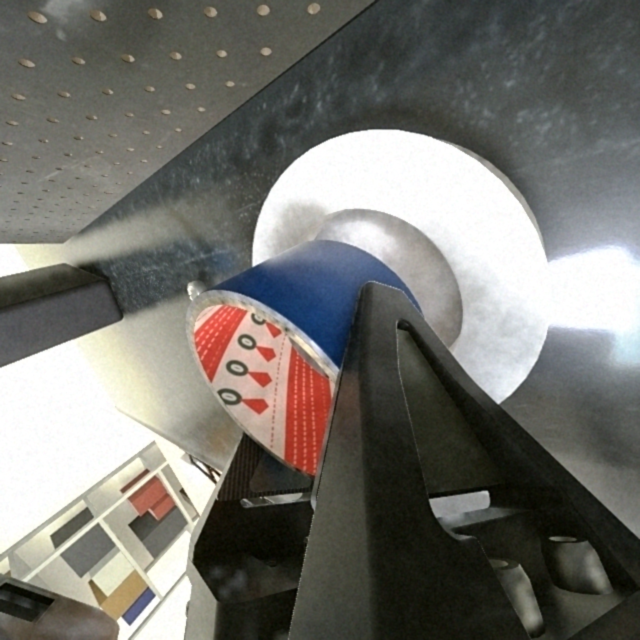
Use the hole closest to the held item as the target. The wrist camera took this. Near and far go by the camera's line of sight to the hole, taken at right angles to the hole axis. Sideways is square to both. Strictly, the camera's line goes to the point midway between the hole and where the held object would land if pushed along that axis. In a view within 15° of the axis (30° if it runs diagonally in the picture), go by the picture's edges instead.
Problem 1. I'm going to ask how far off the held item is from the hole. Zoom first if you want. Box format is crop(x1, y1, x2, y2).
crop(160, 120, 540, 500)
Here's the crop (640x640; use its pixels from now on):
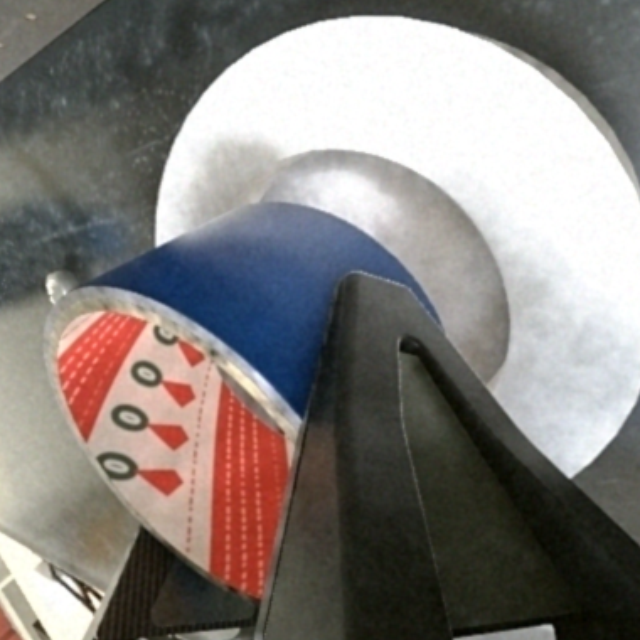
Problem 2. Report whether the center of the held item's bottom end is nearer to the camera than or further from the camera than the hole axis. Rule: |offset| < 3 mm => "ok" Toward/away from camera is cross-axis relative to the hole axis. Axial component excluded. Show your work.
Leading end at (298, 352), hole at (334, 318)
Gap along the axis ≈ 5.7 mm
Pushed straight in, it lands at (308, 343)
Its miss has a component of 35.9 px further from the camera
Scale that way ≈ 2.85 px/mm
Offset = 35.9 / 2.85 = 12.6 mm
=> further
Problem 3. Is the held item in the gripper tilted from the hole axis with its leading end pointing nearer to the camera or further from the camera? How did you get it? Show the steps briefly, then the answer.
If it were straight, the held item would be seen about 42° from end-on
It's seen about 46° from end-on
Its rear end leans 46 - 42 = 4° further from the camera, so its leading end points nearer to the camera
=> nearer
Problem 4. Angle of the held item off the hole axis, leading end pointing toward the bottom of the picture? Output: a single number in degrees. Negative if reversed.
-3
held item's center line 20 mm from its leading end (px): (256, 393)
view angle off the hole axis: 36°
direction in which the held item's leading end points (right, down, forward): [0.56, -0.49, 0.67]
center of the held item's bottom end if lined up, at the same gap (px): (324, 326)
